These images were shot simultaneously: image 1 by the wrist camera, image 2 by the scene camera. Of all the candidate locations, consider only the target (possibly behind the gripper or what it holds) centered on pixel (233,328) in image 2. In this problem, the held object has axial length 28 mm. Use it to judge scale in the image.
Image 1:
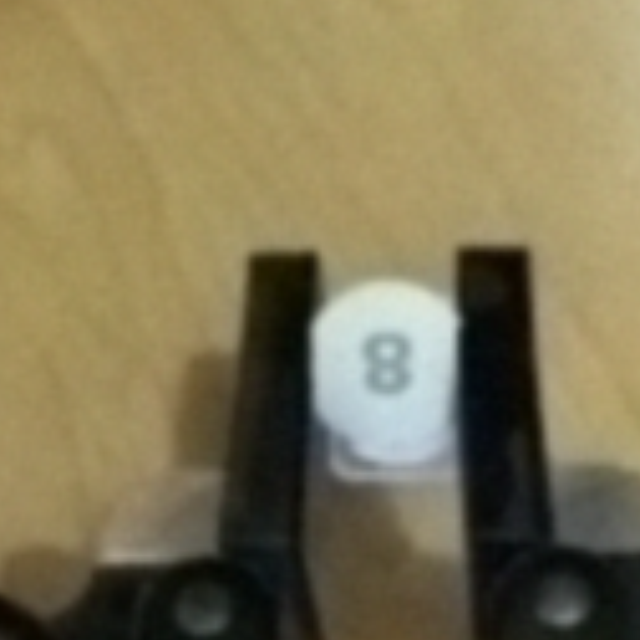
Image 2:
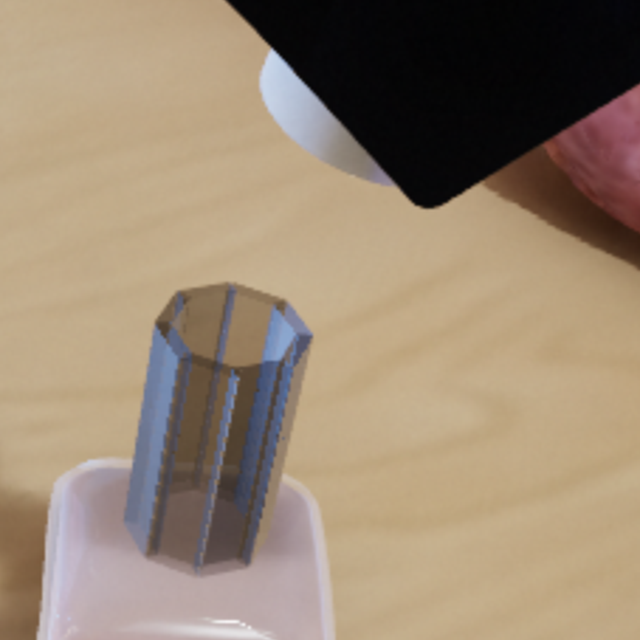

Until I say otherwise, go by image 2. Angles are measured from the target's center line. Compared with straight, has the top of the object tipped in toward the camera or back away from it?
It has tipped 2 degrees in toward the camera.
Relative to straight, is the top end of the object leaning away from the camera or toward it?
It leans 2 degrees toward the camera.
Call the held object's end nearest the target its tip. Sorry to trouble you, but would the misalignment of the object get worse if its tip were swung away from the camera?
Yes
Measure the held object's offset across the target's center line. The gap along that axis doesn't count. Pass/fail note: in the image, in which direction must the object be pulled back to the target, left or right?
Left
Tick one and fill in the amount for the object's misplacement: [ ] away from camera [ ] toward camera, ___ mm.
Toward camera, 2.5 mm
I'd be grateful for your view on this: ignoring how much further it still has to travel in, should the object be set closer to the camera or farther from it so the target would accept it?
farther
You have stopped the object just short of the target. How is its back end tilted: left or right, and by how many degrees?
Right, 13°
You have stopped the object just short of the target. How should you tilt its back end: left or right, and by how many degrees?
Left, 13°
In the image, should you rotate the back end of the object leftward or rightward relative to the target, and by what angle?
Leftward, 13°
